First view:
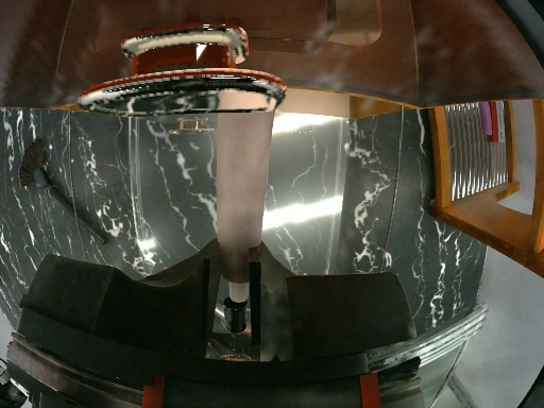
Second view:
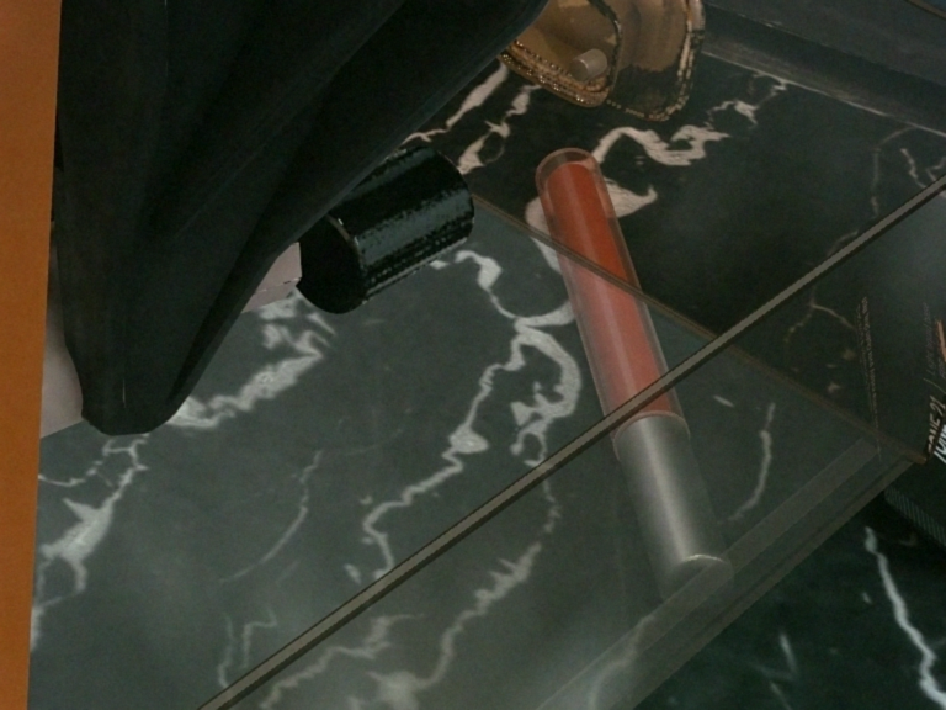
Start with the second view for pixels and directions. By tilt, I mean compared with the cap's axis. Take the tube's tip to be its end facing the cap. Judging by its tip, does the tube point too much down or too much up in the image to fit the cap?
down
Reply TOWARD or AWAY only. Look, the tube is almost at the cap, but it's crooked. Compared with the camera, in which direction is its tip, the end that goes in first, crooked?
AWAY
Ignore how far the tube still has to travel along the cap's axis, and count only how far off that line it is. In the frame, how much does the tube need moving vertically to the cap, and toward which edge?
4.1 mm, toward the bottom edge
